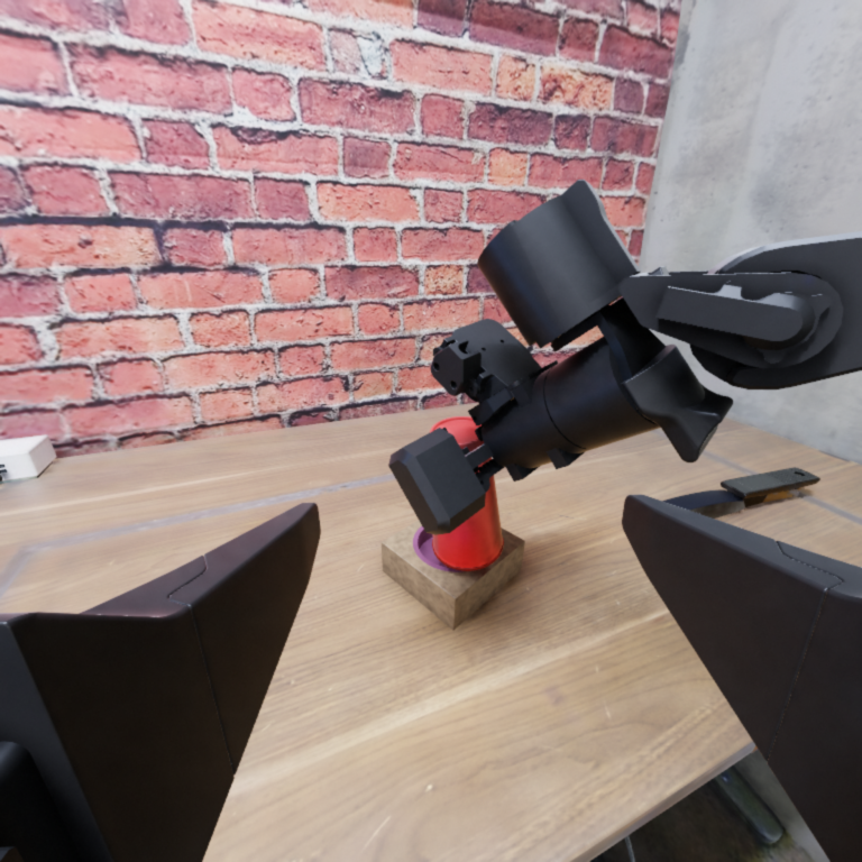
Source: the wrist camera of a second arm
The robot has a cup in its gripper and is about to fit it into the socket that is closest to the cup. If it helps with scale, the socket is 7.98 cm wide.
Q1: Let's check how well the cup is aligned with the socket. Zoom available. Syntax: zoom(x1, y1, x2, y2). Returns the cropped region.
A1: zoom(270, 320, 580, 630)
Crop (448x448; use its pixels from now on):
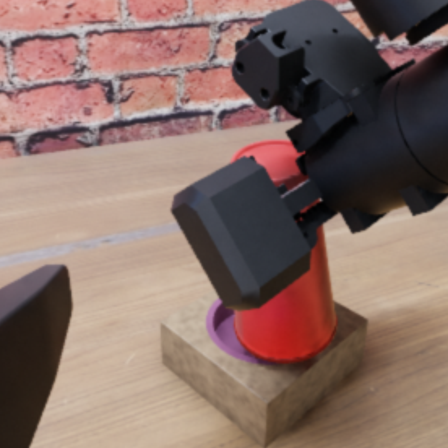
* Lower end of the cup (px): [285, 322]
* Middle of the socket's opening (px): [264, 321]
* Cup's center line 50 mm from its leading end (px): [280, 269]
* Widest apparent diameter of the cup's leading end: 103 px
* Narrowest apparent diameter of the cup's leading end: 76 px
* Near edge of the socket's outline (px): [261, 358]
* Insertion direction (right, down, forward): [-0.02, 0.91, 0.41]
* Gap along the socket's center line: 15 mm
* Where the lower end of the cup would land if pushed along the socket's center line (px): [284, 338]

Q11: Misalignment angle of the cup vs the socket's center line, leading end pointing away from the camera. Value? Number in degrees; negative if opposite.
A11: 6

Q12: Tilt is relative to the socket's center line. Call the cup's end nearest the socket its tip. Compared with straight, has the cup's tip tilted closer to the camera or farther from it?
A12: Farther from the camera.

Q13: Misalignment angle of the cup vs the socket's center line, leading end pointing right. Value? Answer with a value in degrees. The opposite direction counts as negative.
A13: 6

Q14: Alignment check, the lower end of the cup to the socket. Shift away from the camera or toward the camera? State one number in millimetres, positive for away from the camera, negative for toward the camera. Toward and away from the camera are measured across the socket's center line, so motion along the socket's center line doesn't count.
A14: 18
